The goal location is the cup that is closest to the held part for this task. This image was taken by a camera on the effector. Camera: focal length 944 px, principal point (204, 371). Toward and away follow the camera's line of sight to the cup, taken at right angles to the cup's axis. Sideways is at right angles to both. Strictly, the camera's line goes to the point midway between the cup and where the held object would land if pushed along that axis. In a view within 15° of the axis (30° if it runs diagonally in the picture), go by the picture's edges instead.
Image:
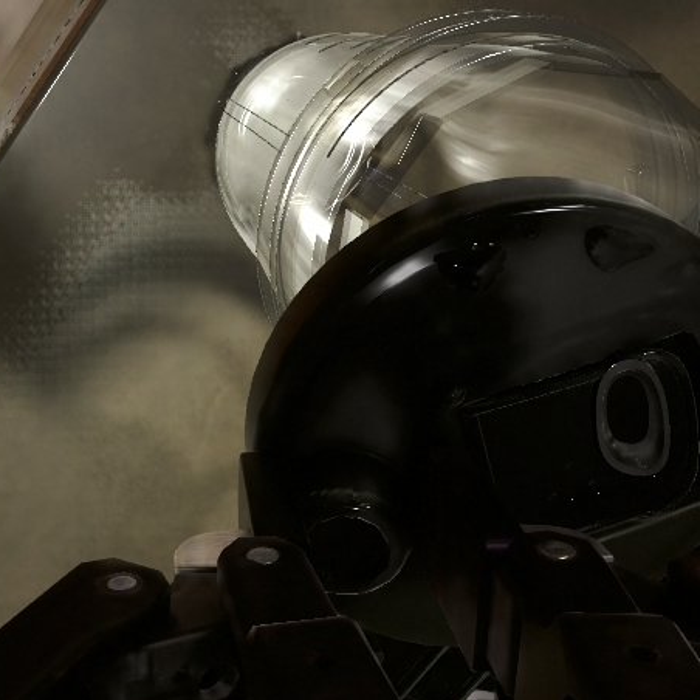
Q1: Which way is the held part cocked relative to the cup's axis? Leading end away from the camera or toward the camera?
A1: Away
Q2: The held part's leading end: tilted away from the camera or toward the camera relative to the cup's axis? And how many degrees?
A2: Away, 1.7°
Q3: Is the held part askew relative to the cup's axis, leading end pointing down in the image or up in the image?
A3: Up
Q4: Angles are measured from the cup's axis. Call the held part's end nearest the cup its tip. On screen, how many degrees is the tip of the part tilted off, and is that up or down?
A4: 7.5°, up
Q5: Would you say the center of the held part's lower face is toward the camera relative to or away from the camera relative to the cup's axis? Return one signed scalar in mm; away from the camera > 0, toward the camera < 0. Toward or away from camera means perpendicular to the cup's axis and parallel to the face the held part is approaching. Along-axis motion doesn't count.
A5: -2
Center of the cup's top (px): (553, 288)
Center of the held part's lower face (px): (491, 418)
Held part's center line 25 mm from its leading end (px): (540, 492)
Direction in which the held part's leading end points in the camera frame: [-0.07, -0.46, 0.88]
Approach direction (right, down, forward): [-0.18, -0.38, 0.91]
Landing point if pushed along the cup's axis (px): (460, 389)
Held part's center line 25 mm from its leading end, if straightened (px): (556, 480)
